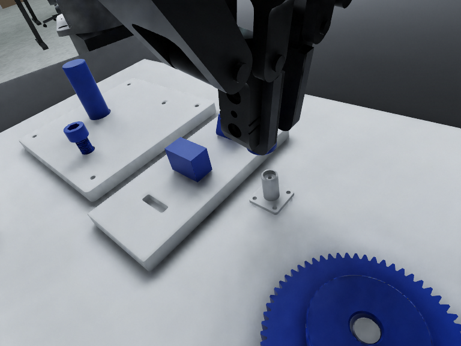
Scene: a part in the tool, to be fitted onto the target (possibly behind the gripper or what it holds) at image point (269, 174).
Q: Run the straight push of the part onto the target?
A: Not yet. Swing the part's tail end 3° left and 4° to the far side, pivoting on its leading end. Move the part 2 mm right and 6 mm to the near side. Then push it straight on.
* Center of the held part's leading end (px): (261, 145)
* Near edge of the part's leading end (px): (262, 156)
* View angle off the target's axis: 47°
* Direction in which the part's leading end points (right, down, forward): [0.11, 0.68, 0.72]
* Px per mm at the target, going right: 2.1
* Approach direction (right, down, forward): [0.16, 0.73, 0.66]
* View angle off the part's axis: 48°
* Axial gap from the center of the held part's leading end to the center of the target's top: 13 mm
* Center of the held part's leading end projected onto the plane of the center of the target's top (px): (263, 166)
